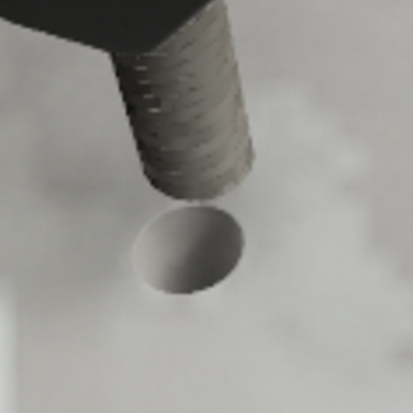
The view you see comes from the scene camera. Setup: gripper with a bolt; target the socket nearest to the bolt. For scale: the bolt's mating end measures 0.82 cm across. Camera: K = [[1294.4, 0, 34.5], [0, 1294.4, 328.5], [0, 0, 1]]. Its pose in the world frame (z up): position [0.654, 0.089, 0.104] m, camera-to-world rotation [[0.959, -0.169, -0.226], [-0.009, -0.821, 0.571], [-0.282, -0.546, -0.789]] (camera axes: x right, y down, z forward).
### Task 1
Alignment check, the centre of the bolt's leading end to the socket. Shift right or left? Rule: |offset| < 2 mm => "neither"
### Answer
Left
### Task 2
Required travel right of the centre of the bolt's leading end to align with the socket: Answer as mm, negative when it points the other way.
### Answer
-2.7
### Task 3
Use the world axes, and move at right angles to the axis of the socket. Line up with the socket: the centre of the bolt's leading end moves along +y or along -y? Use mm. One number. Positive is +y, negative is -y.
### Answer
1.3
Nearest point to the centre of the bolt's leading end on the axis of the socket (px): (159, 157)
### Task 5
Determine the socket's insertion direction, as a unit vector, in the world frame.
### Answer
[0.00, 0.00, -1.00]
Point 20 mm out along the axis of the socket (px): (133, 78)
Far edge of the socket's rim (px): (176, 207)
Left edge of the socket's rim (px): (135, 263)
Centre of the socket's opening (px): (187, 247)
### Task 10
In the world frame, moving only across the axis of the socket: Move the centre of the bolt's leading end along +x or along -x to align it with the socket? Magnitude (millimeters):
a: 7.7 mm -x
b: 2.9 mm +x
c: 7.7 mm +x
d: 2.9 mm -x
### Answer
d
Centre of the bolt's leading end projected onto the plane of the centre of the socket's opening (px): (224, 253)
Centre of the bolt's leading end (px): (198, 162)
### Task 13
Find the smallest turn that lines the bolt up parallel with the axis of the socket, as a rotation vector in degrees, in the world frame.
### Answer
[1, -1, 0]
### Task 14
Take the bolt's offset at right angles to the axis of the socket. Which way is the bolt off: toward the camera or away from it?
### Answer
Toward the camera, 1.7 mm.
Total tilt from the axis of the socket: 2°
